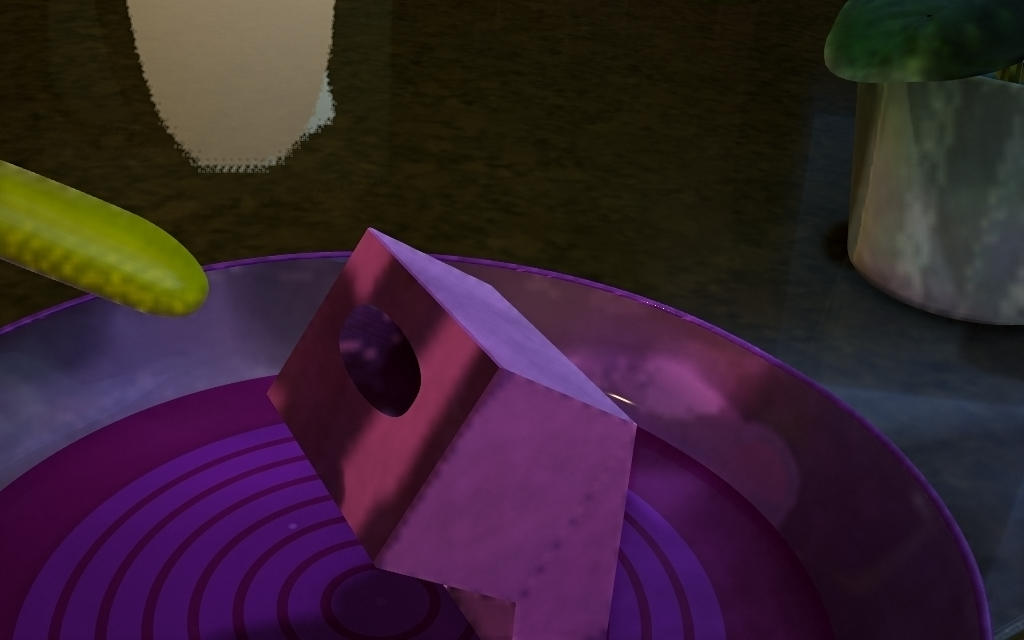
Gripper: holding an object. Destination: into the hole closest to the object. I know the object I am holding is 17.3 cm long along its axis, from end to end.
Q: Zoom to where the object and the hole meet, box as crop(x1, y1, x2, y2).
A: crop(0, 70, 570, 640)
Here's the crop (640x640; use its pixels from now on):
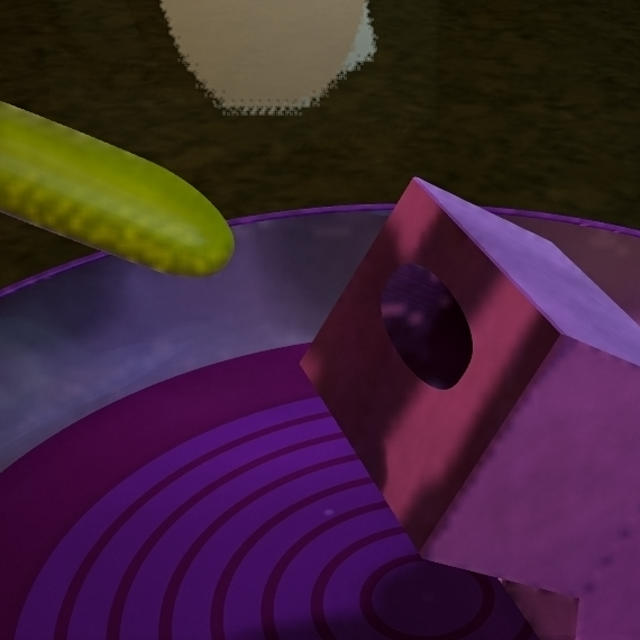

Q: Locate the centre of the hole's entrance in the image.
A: [424, 323]

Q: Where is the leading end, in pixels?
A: [226, 242]

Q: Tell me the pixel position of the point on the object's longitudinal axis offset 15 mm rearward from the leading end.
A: [114, 198]

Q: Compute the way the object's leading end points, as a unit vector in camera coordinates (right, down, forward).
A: [0.70, 0.32, 0.64]

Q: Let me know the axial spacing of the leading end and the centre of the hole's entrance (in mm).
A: 27

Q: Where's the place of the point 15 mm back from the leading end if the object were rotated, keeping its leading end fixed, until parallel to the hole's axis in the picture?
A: [114, 198]

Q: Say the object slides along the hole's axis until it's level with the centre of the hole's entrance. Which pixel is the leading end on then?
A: [396, 309]

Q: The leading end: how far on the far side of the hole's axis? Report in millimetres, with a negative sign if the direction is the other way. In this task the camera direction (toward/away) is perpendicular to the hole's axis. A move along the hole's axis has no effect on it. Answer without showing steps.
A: 7

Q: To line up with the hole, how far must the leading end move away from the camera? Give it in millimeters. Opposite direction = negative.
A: -7
